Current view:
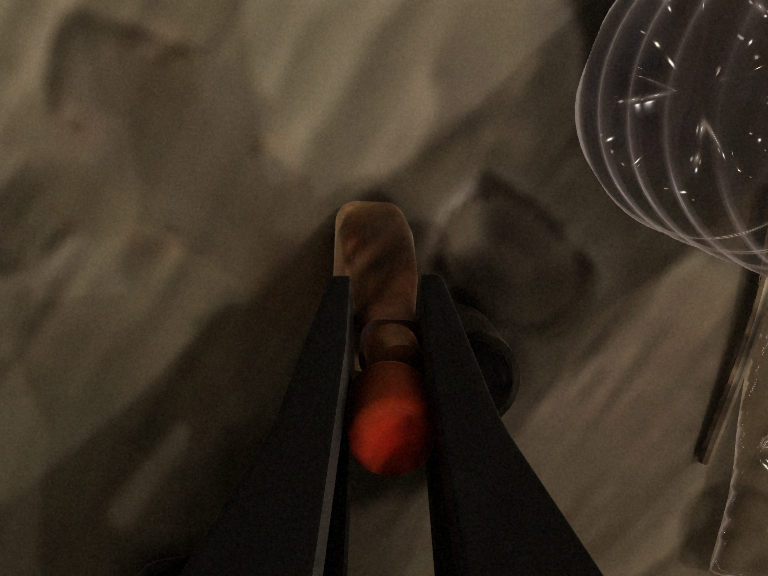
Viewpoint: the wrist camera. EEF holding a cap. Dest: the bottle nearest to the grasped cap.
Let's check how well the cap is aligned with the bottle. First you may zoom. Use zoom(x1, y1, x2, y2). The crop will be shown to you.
zoom(300, 320, 450, 470)
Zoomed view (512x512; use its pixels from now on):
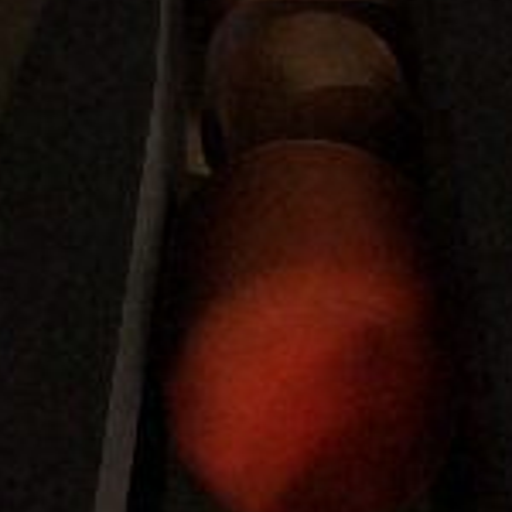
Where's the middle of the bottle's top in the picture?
[337, 179]
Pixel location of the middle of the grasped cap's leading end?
[303, 260]
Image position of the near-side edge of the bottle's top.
[310, 88]
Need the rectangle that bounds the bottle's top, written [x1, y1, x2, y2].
[235, 84, 436, 270]
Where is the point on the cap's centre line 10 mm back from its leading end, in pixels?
[311, 370]
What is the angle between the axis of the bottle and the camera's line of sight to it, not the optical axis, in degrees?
26 deg
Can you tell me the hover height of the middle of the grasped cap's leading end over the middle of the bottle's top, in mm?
3.0 mm
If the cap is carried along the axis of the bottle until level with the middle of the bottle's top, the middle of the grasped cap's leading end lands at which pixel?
[295, 230]
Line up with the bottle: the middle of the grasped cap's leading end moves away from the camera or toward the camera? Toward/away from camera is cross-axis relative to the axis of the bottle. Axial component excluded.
Toward
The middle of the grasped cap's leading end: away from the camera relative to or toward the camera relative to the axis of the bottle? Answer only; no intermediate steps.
Away
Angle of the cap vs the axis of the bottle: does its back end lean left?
Yes
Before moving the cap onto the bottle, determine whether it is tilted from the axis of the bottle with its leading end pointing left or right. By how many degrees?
Right, 5 deg
